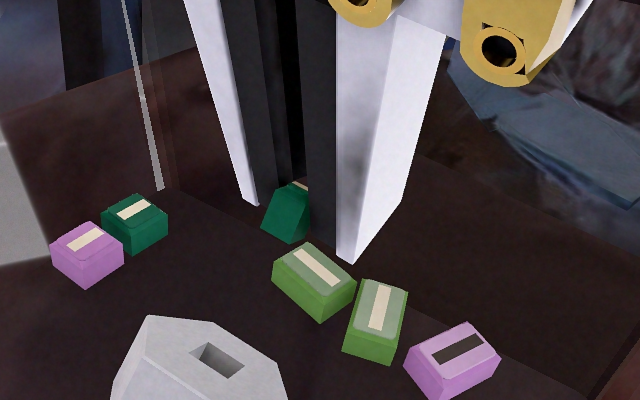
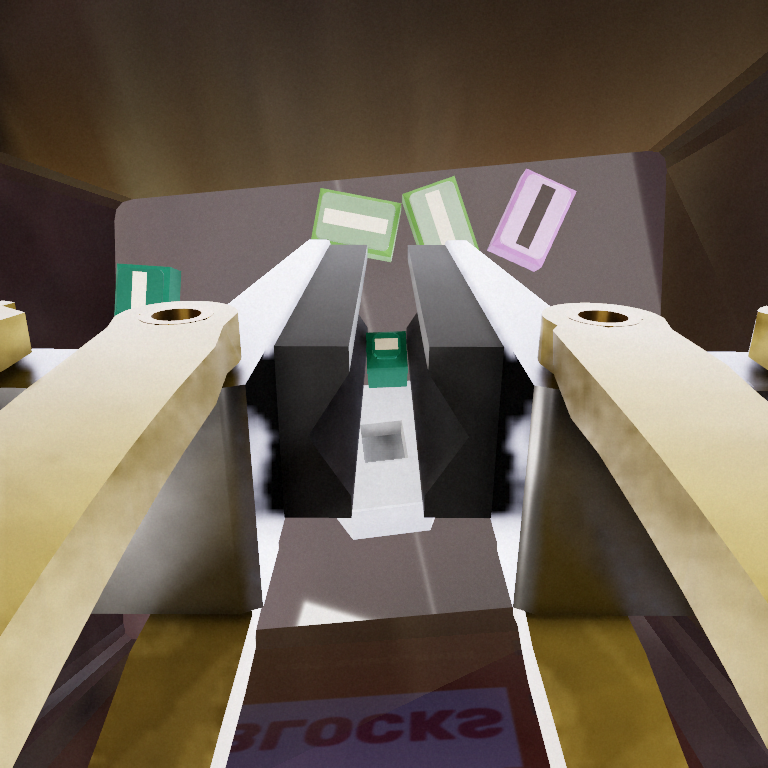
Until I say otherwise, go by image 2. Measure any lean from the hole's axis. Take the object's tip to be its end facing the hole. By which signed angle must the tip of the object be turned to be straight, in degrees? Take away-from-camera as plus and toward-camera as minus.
-10°
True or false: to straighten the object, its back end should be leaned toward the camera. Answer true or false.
false
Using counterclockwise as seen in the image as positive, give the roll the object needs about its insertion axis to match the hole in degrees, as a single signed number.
5
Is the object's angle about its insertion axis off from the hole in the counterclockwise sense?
No.
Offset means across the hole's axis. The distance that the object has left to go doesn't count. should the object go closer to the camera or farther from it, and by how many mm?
farther from the camera, 1.7 mm
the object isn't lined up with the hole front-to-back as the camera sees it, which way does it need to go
back, away from the camera
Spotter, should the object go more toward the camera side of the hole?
No
